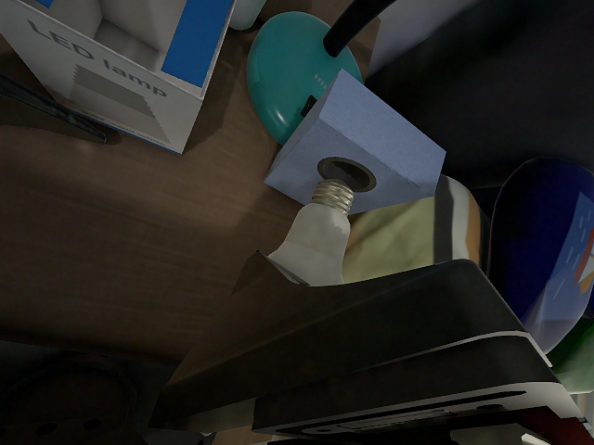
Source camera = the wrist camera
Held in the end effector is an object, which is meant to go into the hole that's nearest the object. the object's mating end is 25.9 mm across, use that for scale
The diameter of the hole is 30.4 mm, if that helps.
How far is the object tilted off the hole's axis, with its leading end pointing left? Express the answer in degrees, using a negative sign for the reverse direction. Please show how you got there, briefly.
Leading end at [338, 181]
50 mm back along its center line: [312, 253]
If it were straight, that would be at [310, 251]
The difference has a component of 2.6 px right
At about 1.63 px/mm, that's 2.6 / 1.63 = 1.6 mm
Its back end leans asin(1.6 / 50) = 2° that way, so its leading end points left
Answer: 2

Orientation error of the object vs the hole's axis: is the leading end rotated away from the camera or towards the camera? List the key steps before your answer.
If it were straight, the object would be seen about 63° from end-on
It's seen about 69° from end-on
Its back end leans 69 - 63 = 6° away from the camera, so its leading end points towards the camera
Answer: towards

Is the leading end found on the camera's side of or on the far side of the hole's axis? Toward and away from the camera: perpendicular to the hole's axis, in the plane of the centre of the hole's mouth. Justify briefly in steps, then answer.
Leading end at [338, 181], hole at [345, 176]
Gap along the axis ≈ 1.0 mm
Pushed straight in, it lands at [339, 180]
Its miss has a component of 6.0 px away from the camera
Scale that way ≈ 0.76 px/mm
Offset = 6.0 / 0.76 = 7.9 mm
Answer: far side
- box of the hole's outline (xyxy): [322, 161, 370, 189]
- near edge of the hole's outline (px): [350, 163]
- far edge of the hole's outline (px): [341, 186]
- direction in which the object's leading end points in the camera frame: [0.36, -0.92, 0.14]
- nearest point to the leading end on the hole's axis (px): [345, 177]
